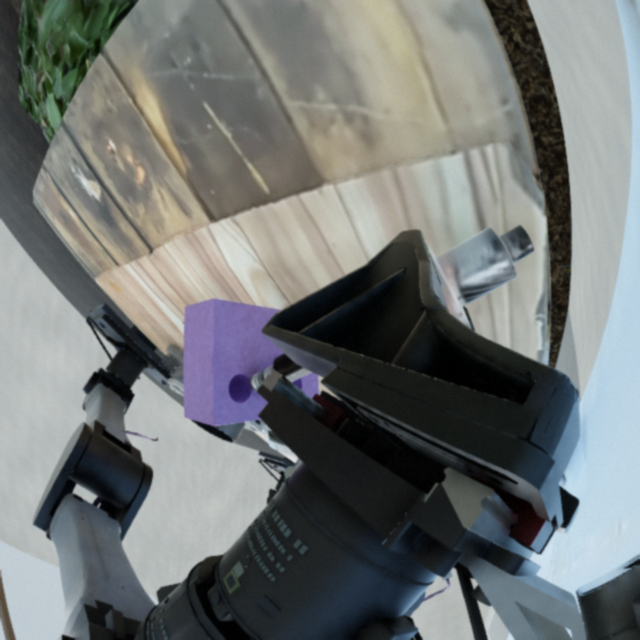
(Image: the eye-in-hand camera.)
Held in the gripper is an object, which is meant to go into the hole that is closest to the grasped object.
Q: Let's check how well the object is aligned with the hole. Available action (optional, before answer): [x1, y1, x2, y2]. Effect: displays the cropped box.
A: [190, 340, 310, 460]
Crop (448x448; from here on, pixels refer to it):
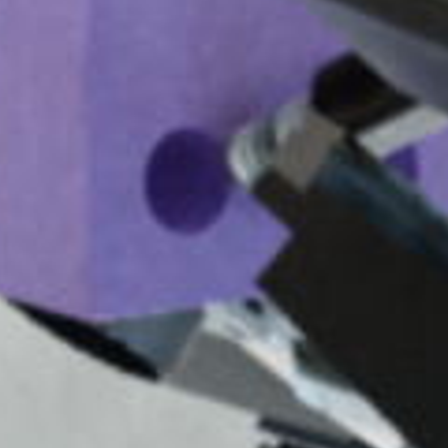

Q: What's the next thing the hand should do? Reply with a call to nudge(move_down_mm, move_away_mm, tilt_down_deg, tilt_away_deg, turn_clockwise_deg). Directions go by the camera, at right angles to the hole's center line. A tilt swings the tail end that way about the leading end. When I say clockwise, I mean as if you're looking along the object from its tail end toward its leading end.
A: nudge(3.7, -9.8, 22, -4, 0)
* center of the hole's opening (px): (188, 181)
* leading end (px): (246, 163)
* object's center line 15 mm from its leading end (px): (309, 131)
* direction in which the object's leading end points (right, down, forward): [-0.78, 0.45, 0.43]
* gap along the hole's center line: 2.8 mm
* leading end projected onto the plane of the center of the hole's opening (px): (235, 162)
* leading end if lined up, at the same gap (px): (199, 182)
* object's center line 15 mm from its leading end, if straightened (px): (307, 167)
